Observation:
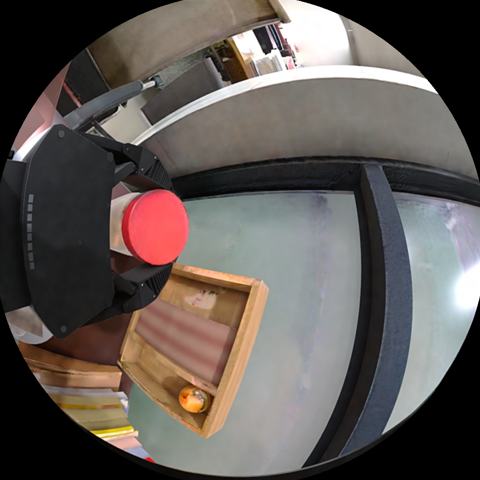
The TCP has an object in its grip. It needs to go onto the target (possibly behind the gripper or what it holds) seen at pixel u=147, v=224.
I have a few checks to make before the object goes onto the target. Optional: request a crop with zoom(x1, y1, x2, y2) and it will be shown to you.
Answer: zoom(70, 170, 210, 310)
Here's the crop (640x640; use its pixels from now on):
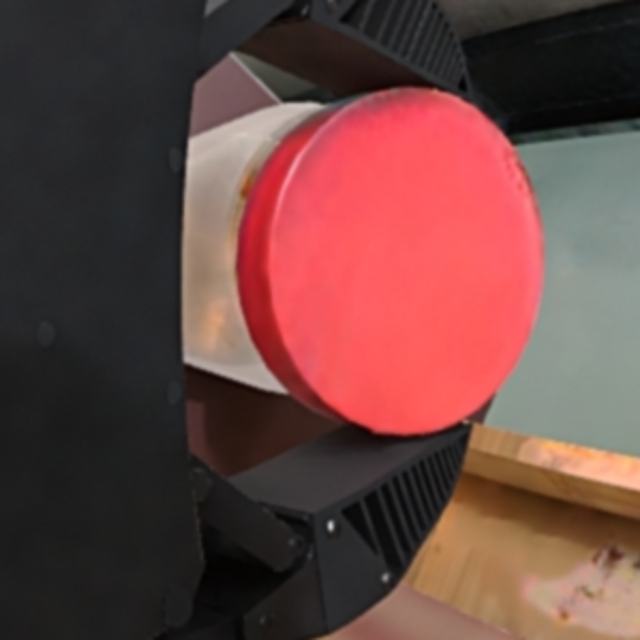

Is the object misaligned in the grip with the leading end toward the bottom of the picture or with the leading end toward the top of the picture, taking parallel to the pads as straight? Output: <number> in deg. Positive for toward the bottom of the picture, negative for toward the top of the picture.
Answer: 0

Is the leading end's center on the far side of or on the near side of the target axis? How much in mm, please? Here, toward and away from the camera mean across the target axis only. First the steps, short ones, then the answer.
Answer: Leading end at (384, 260), target at (353, 247)
Gap along the axis ≈ 7.4 mm
Pushed straight on, it lands at (367, 260)
Its miss has a component of 13.9 px to the far side
Scale that way ≈ 3.65 px/mm
Offset = 13.9 / 3.65 = 3.8 mm
Final answer: 3.8 mm to the far side

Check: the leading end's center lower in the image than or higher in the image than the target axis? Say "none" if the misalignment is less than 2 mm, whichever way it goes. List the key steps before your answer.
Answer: Leading end at (384, 260), target at (353, 247)
Gap along the axis ≈ 7.4 mm
Pushed straight on, it lands at (367, 260)
Its miss has a component of 13.8 px toward the bottom of the picture
Scale that way ≈ 4.49 px/mm
Offset = 13.8 / 4.49 = 3.1 mm
Final answer: Lower

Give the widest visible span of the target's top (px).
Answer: 288

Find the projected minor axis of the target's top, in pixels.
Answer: 235

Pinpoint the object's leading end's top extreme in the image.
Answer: (390, 96)

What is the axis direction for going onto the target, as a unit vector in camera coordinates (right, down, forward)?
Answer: [-0.88, -0.06, 0.47]

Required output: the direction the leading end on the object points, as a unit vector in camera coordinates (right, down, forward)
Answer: [-0.88, -0.06, 0.47]

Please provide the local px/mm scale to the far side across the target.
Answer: 3.7

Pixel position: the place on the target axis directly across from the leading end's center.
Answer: (369, 246)

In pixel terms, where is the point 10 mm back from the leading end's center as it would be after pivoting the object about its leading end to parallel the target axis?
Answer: (409, 261)
